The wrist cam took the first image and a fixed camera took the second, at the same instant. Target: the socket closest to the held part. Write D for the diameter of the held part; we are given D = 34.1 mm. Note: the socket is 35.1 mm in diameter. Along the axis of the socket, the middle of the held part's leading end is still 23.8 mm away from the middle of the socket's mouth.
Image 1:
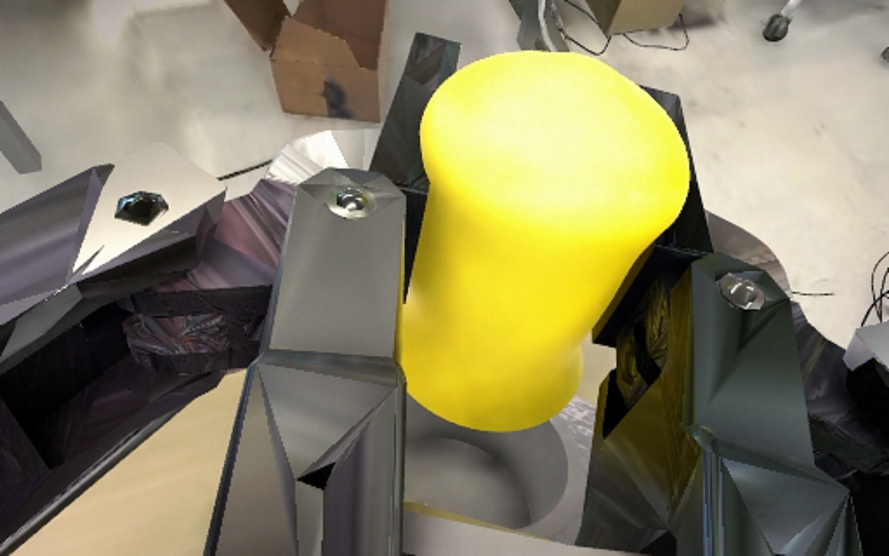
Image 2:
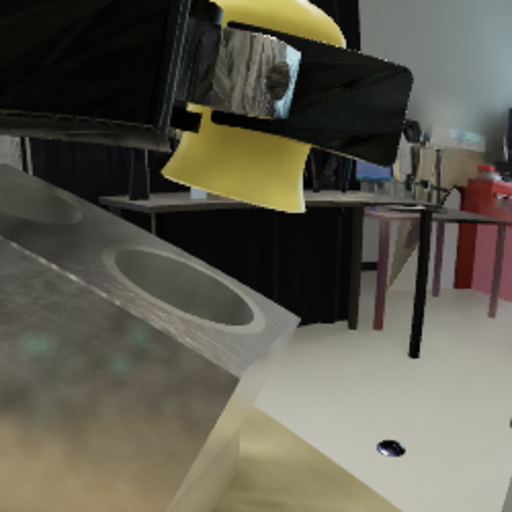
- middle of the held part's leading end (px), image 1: [483, 341]
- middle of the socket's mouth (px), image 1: [480, 443]
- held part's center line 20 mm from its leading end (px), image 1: [514, 258]
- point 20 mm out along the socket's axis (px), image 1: [512, 371]
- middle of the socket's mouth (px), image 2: [185, 284]
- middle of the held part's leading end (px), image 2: [233, 191]
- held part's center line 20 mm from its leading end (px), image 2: [253, 109]
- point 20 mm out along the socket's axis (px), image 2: [220, 208]
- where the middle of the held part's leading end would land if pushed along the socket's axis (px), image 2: [192, 279]
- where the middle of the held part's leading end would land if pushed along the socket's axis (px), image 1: [448, 430]
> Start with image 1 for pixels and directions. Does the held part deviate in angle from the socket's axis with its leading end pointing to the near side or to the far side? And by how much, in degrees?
10 deg to the far side
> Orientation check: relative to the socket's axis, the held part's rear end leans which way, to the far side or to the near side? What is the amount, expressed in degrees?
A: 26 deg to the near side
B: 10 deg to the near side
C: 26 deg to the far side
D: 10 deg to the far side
B
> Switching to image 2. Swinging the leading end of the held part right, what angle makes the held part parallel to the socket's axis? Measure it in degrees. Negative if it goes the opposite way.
-10
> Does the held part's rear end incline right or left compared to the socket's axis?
left
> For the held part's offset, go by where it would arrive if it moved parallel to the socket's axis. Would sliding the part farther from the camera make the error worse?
Yes
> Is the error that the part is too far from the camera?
Yes
